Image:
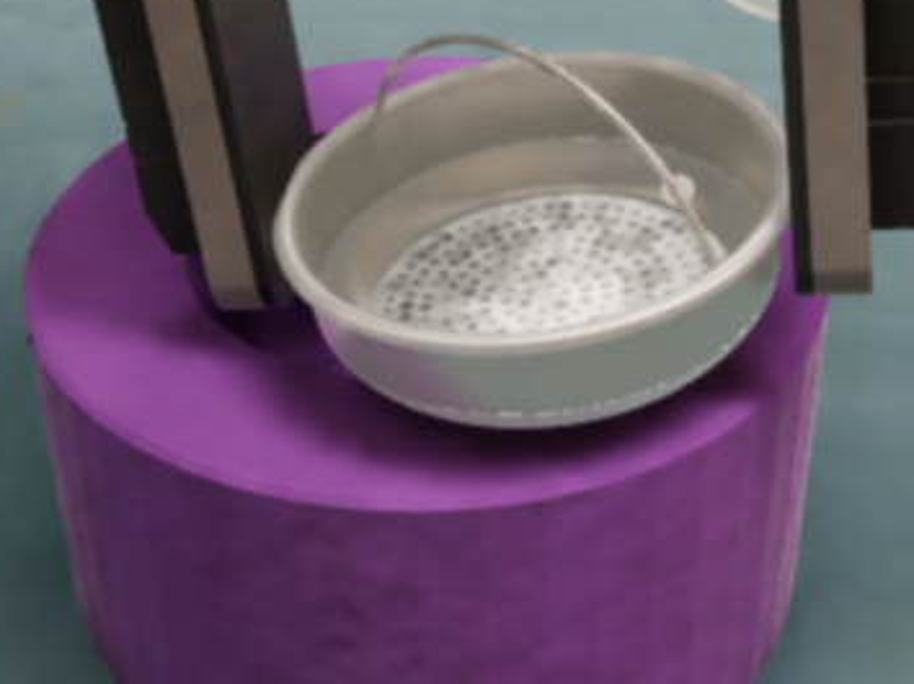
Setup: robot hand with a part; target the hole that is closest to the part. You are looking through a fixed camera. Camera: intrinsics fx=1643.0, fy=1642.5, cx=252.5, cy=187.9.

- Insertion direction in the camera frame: [0.08, 0.85, 0.52]
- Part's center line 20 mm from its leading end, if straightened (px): (550, 133)
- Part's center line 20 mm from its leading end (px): (519, 138)
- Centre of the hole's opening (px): (415, 234)
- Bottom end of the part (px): (546, 301)
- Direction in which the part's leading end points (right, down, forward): [0.23, 0.83, 0.52]
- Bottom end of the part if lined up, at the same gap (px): (414, 213)
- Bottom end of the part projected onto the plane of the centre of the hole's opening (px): (546, 323)
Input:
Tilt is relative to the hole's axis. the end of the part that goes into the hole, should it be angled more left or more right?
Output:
left
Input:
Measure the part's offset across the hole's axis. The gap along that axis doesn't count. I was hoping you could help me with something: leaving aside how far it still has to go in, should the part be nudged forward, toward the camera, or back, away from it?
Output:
back
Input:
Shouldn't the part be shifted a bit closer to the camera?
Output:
No
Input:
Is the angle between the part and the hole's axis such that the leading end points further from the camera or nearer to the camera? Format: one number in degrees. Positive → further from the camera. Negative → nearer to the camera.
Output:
1
